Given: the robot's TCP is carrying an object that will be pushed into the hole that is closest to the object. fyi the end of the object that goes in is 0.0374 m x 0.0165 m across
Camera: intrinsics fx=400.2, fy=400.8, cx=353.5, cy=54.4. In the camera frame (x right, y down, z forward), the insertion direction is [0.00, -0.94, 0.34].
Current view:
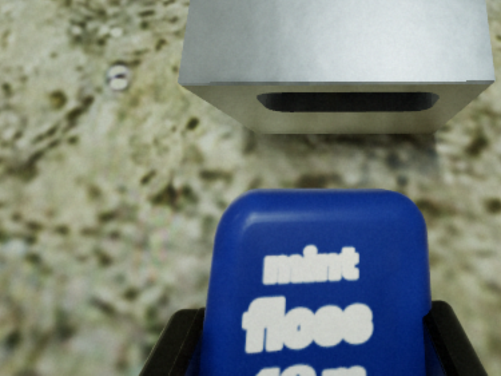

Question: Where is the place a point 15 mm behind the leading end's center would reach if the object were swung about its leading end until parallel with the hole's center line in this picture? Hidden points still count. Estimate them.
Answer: (322, 282)
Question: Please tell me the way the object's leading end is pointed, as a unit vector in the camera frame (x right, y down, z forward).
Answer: [0.01, -0.97, 0.26]
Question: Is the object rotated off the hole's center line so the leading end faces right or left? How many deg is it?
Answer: 1° right
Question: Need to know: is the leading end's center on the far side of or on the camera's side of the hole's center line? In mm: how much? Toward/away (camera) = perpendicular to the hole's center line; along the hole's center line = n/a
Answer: 18 mm to the camera's side
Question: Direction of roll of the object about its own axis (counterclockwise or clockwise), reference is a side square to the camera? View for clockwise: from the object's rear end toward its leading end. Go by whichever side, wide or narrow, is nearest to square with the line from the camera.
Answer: clockwise
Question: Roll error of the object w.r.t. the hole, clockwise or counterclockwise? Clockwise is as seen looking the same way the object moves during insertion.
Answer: clockwise
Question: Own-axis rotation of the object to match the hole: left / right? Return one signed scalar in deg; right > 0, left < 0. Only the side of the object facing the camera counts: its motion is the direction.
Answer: -14
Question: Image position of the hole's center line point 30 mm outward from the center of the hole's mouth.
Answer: (348, 238)
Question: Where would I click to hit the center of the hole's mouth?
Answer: (348, 103)
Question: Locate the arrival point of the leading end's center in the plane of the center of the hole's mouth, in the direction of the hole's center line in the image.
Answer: (326, 83)
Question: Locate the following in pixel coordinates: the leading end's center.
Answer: (324, 189)
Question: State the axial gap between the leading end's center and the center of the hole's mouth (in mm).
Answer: 20
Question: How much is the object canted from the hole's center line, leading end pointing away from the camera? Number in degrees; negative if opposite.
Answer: -4
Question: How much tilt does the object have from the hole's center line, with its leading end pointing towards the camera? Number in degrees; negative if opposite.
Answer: +4
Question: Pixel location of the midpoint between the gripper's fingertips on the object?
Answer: (314, 353)
